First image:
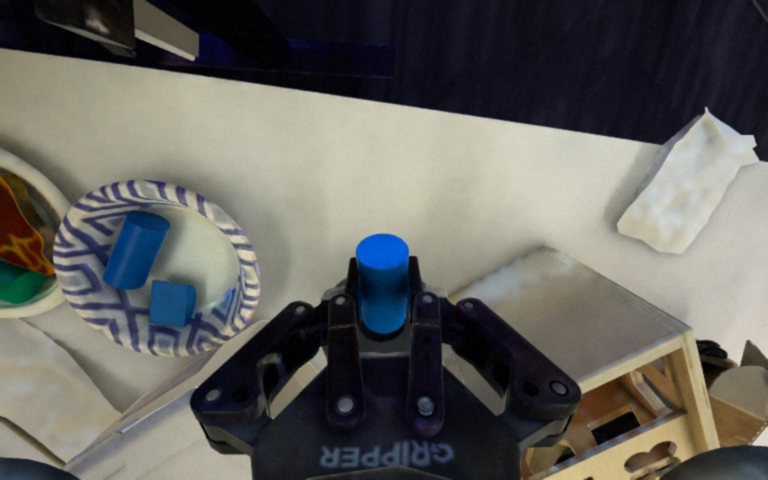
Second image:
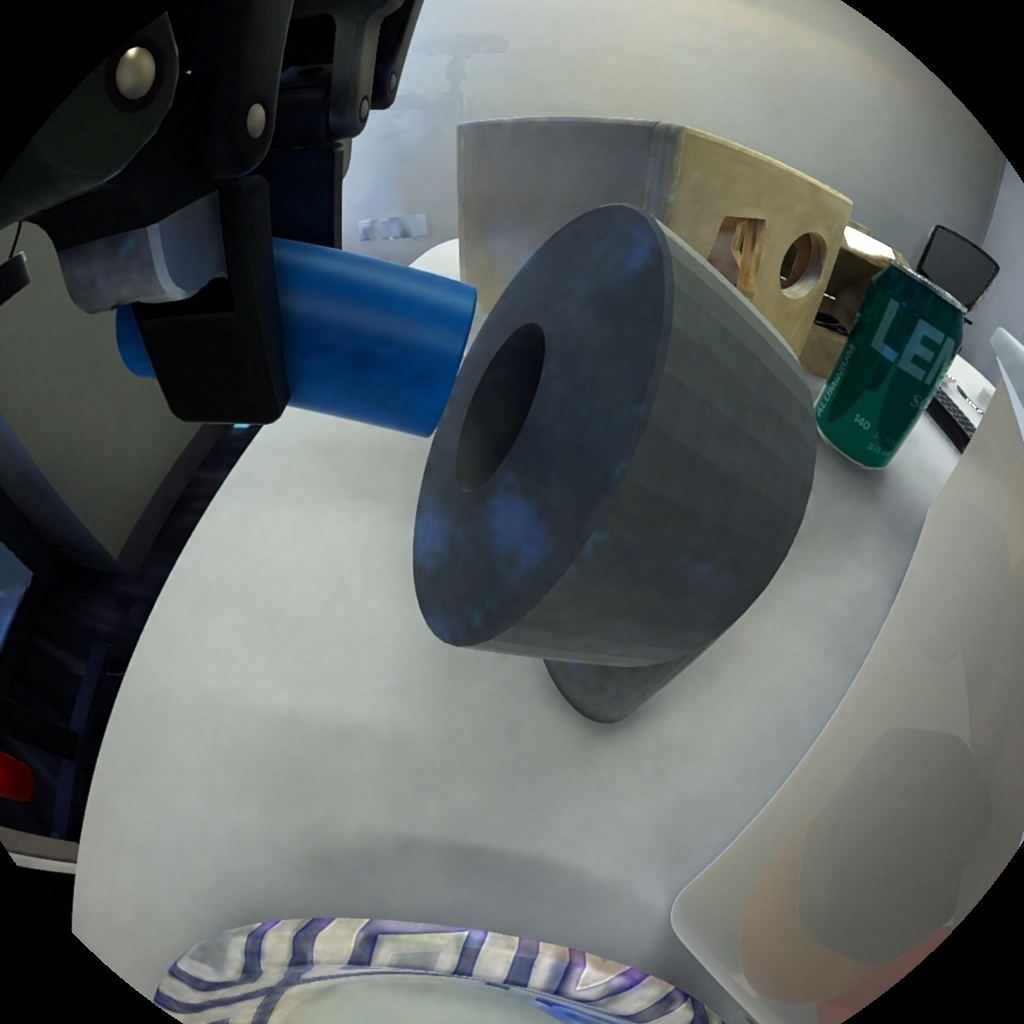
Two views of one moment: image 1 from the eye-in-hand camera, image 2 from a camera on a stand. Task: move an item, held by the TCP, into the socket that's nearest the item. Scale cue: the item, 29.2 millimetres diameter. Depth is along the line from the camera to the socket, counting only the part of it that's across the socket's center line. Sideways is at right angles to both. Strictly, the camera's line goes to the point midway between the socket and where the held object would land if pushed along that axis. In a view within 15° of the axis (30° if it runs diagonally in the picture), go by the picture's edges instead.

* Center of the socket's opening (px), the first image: [381, 317]
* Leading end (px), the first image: [384, 314]
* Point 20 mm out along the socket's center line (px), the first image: [381, 303]
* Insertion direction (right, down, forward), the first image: [0.00, 0.67, 0.74]
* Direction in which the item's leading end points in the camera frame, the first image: [0.02, 0.75, 0.66]
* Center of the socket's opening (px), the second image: [494, 404]
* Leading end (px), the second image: [449, 362]
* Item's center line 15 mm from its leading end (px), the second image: [370, 341]
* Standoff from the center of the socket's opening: 11.3 mm
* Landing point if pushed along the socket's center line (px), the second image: [503, 385]
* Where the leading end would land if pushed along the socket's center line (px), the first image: [384, 322]

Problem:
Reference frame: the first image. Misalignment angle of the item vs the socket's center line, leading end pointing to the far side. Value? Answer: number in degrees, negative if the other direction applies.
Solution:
-7

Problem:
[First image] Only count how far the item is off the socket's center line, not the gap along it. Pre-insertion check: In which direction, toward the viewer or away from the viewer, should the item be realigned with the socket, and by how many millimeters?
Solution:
Away from the viewer, 3.8 mm

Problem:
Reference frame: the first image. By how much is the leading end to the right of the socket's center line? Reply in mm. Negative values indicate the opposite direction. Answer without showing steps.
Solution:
1.9

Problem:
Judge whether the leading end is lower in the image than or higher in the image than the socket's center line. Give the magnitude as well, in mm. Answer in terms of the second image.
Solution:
Higher, 4.2 mm

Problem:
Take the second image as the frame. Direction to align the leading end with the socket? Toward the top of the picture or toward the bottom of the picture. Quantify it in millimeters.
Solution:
Down, 4.2 mm
